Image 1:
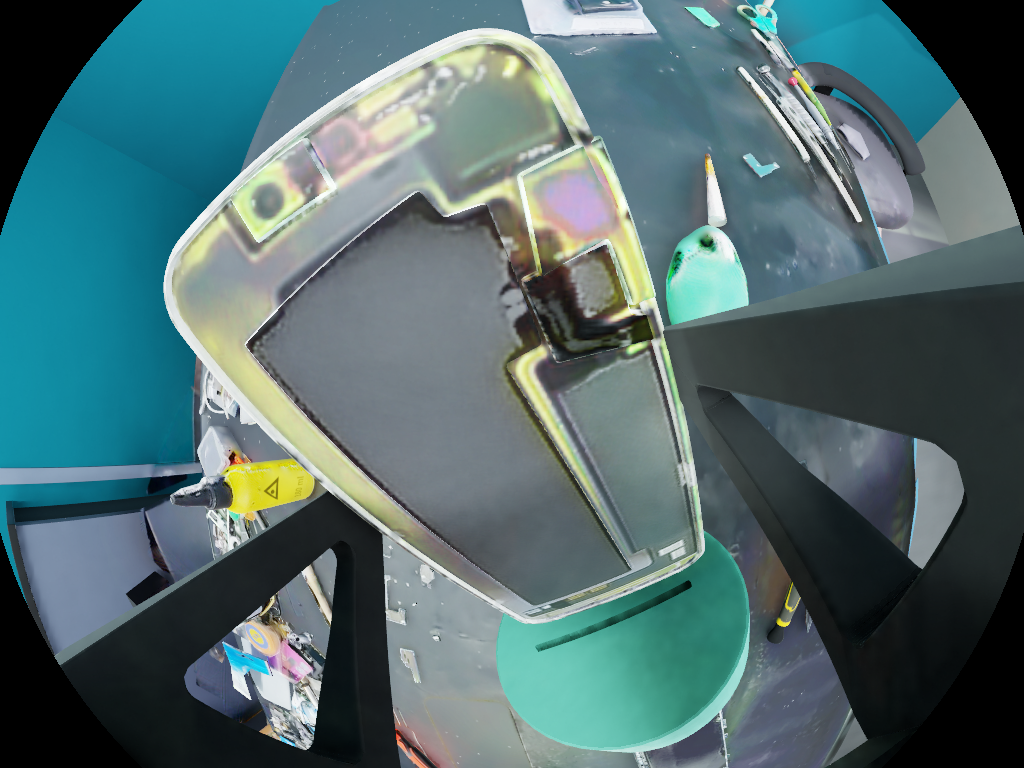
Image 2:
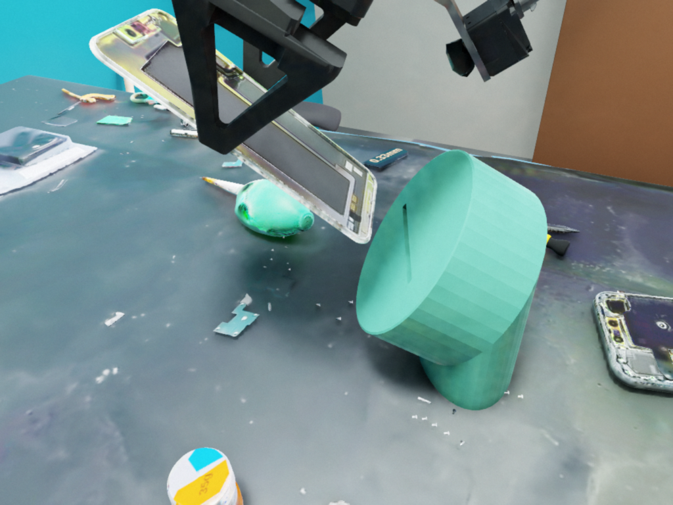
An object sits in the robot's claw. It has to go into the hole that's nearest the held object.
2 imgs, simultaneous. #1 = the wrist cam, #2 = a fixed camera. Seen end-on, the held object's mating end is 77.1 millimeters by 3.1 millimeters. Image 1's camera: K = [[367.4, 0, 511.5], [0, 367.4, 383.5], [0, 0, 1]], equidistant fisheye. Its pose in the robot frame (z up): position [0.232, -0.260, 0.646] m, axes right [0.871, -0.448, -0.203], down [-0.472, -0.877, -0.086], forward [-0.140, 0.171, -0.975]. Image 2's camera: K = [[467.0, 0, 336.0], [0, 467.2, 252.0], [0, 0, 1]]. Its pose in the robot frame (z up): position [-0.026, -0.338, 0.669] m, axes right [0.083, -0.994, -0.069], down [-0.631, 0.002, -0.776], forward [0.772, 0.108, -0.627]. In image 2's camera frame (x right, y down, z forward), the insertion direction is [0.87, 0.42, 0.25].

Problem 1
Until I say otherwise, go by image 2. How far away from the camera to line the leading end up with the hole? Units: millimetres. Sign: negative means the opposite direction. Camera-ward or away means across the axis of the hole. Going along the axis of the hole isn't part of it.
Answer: -6.4
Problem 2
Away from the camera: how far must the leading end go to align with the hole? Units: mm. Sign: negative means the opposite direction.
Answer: -6.4
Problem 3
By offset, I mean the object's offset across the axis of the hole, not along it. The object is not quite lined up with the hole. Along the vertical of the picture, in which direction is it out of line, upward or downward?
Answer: Upward
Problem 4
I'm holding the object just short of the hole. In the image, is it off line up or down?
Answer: up
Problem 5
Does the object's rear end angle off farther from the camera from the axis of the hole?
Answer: No
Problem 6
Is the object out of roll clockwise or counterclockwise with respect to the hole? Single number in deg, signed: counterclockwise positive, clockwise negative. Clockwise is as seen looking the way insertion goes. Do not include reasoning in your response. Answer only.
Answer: -2
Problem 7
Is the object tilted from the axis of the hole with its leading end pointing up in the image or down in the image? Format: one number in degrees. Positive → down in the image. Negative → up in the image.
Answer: 9
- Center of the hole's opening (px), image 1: (612, 620)
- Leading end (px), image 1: (615, 596)
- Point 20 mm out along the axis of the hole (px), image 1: (598, 605)
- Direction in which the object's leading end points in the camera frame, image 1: [0.43, 0.73, 0.54]
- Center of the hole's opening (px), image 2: (406, 239)
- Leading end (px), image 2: (374, 211)
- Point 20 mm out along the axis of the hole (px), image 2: (378, 225)
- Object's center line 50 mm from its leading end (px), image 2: (308, 161)
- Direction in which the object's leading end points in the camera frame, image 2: [0.78, 0.55, 0.31]
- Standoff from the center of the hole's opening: 24.8 mm
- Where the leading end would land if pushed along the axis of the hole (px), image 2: (408, 228)
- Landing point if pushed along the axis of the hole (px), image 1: (631, 617)
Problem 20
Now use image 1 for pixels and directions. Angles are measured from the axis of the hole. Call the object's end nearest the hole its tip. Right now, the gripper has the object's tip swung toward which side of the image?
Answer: Left
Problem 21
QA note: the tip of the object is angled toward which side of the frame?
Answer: Left
